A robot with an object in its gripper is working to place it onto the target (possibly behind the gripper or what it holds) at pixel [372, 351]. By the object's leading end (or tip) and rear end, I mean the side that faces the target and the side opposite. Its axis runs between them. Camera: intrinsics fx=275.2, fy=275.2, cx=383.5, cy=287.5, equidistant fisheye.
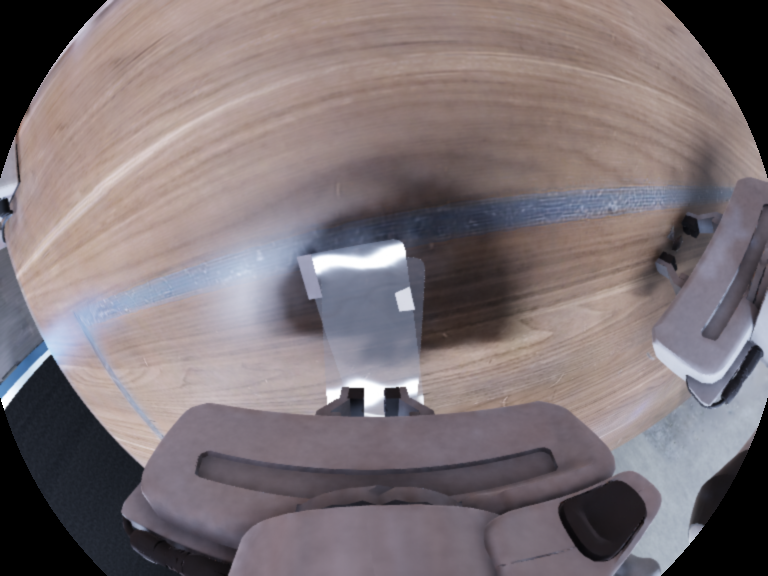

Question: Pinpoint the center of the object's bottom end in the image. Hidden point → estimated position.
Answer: (371,376)
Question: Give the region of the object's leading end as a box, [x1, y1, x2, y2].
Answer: [321, 256, 425, 458]
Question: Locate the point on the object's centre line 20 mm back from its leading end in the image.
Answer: (372,393)
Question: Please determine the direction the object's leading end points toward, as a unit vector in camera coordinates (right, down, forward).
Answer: [-0.04, -0.18, 0.98]
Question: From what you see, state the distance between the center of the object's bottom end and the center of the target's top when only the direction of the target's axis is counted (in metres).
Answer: 0.0222
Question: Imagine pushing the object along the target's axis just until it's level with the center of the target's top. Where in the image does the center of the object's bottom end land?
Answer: (372,355)
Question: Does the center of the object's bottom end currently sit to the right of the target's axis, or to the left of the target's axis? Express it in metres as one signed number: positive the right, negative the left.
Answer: -0.0002
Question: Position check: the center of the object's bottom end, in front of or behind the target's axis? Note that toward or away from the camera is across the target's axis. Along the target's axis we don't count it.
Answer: behind
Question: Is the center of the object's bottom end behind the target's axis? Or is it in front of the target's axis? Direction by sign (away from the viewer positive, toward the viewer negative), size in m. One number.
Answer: 0.0036
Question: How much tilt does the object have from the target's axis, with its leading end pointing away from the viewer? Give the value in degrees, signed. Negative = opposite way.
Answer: 15
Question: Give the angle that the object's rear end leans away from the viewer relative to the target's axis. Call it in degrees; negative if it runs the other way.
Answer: -15
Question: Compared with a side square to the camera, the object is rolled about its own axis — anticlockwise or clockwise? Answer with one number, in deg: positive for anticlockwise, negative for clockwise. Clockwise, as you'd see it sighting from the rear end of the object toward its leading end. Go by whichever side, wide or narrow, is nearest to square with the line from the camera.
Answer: -1
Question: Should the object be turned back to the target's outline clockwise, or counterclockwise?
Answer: counterclockwise
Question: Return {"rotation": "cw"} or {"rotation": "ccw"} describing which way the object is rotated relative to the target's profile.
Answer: {"rotation": "cw"}
